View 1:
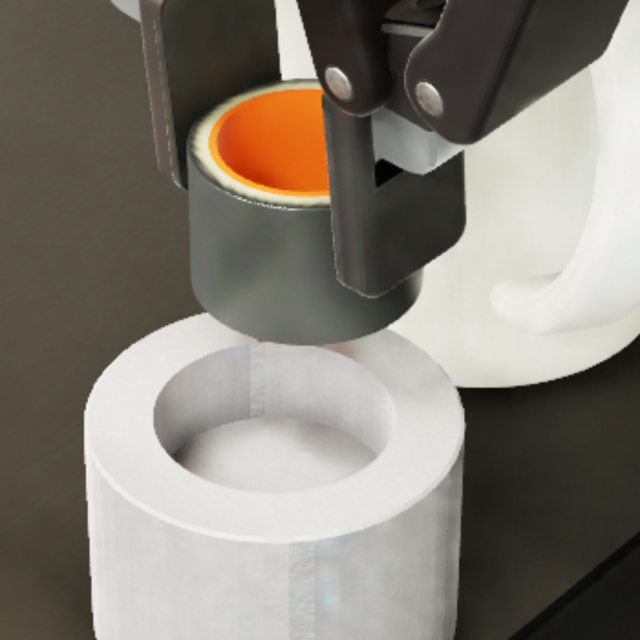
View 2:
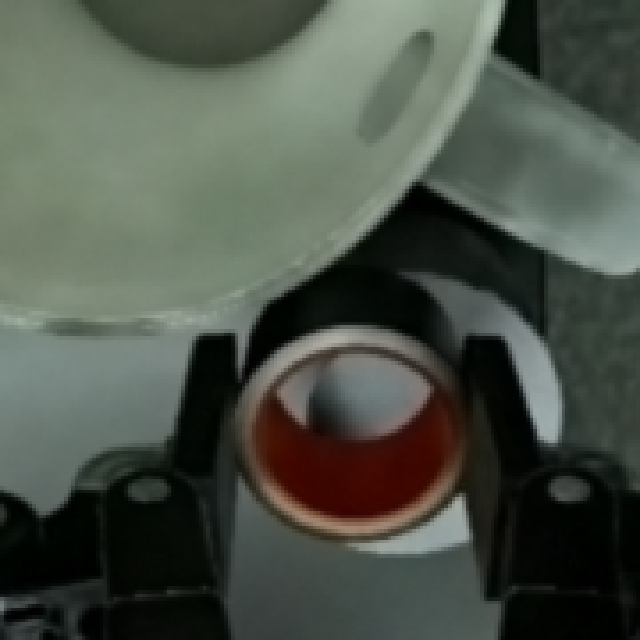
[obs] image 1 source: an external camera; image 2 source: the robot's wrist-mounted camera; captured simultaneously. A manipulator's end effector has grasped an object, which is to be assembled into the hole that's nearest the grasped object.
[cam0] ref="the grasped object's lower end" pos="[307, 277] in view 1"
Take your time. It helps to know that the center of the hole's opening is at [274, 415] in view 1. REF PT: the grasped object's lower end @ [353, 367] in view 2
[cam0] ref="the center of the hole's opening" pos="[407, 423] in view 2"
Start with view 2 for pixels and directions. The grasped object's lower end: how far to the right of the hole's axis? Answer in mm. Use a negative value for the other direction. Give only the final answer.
-8.3
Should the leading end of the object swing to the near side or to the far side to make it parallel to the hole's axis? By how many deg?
0°
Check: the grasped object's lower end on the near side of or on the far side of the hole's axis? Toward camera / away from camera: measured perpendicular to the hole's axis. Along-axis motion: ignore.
near side
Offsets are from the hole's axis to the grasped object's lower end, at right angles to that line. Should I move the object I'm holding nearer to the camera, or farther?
I should move it farther.
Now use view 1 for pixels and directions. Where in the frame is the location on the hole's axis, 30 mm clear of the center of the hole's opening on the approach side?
[273, 255]
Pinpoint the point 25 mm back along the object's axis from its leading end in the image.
[306, 142]
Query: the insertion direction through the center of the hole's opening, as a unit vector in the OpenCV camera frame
[0.01, 0.80, 0.60]
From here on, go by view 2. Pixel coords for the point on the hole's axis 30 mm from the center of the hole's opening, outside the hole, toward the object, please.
[419, 510]
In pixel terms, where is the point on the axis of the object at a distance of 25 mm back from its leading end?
[355, 439]
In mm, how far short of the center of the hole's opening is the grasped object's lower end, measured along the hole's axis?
12.3 mm
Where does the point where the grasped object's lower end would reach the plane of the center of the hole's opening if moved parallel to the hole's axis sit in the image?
[352, 338]
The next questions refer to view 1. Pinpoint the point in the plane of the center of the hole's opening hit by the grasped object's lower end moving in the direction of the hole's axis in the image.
[306, 340]
